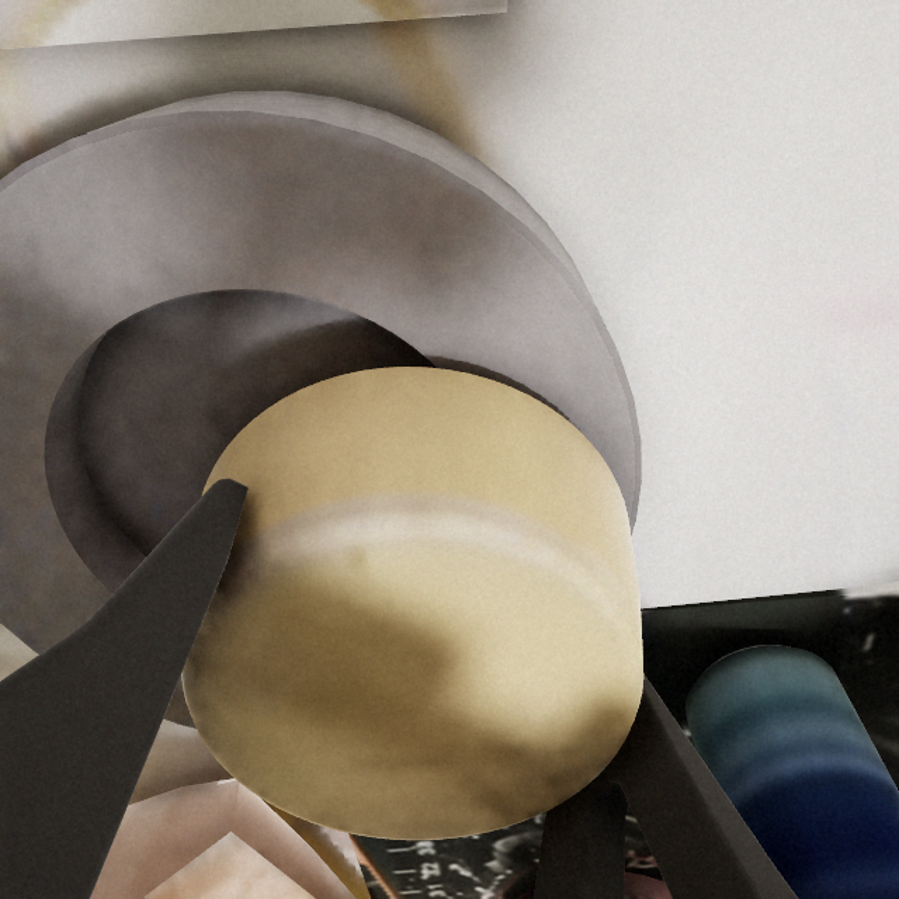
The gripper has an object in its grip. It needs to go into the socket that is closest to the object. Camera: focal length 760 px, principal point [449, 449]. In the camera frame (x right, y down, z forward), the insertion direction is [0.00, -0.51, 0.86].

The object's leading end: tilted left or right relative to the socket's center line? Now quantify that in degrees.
left, 1°
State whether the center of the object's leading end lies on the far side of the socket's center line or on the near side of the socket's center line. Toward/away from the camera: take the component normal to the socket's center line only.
far side
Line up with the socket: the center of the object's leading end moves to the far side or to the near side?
near side
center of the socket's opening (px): [276, 506]
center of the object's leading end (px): [415, 560]
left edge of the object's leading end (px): [195, 525]
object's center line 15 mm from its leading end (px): [414, 631]
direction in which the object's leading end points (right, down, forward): [-0.02, -0.51, 0.86]
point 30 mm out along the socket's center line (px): [226, 654]
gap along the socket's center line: 3.2 mm
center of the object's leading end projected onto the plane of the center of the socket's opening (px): [416, 547]
